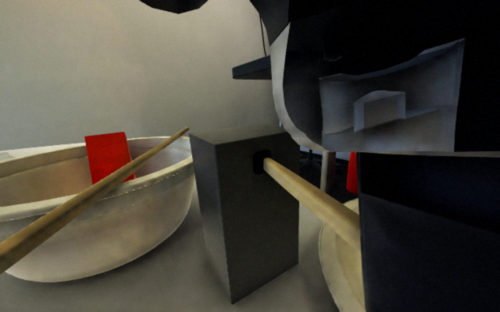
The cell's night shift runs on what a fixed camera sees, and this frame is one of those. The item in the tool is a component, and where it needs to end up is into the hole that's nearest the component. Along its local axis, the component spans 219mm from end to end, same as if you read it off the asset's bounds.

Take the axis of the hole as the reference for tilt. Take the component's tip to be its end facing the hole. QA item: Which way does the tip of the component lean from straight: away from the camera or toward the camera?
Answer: The tip leans 12.4° away from the camera.
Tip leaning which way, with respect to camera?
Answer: Away from the camera.
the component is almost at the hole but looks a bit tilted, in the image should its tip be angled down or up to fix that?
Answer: its tip should be angled down.
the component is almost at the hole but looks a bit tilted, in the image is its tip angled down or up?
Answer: its tip is angled up.
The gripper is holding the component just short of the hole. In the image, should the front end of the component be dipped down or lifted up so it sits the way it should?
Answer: down
